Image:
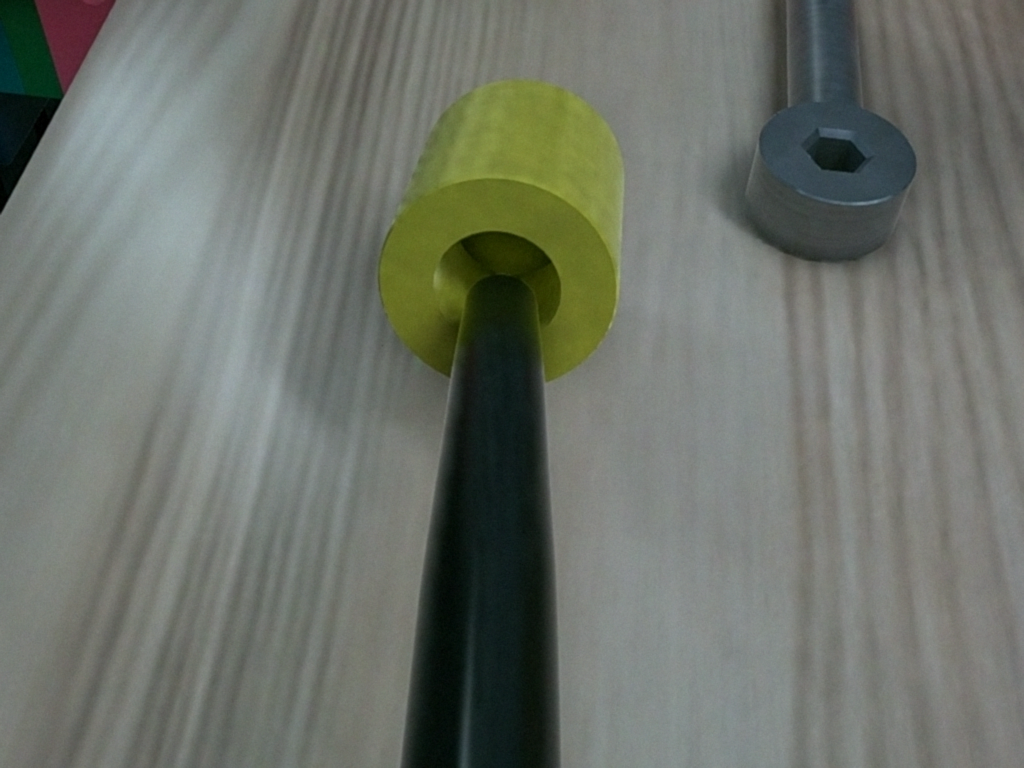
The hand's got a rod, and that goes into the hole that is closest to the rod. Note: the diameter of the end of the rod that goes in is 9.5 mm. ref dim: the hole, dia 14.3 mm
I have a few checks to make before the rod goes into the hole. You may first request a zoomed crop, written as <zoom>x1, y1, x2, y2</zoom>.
<zoom>390, 150, 700, 460</zoom>
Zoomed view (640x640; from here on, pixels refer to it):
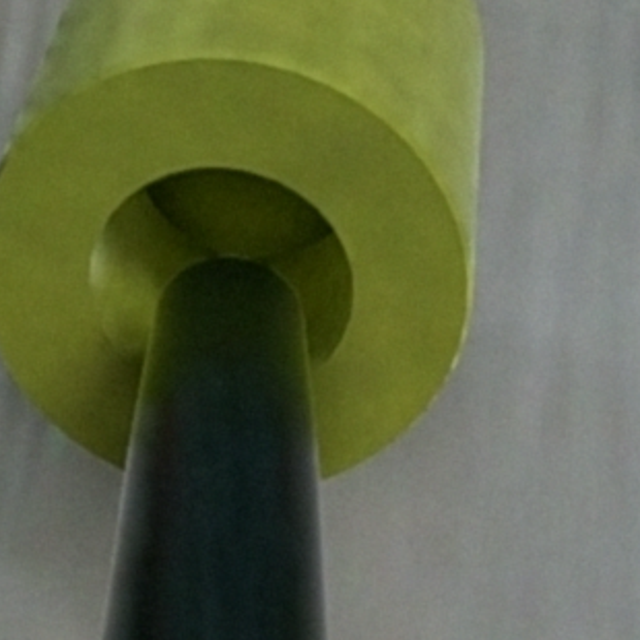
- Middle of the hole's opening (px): [221, 287]
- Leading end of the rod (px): [229, 301]
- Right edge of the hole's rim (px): [350, 317]
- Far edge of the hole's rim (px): [196, 398]
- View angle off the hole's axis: 29°
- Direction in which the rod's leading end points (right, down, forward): [0.02, -0.59, 0.81]
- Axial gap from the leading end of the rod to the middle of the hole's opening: 0.4 mm
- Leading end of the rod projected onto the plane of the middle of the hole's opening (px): [230, 297]
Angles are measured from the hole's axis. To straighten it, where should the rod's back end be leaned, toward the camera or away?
It should be leaned toward the camera.
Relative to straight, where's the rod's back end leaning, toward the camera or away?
It's leaning away from the camera.
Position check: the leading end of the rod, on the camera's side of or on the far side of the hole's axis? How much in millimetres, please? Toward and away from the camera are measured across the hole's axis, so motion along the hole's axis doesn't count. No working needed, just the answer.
0.5 mm to the far side
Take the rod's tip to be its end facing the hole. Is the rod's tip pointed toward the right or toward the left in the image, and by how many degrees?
Toward the left, 5°
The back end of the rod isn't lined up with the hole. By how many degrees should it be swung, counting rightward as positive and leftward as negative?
-5°
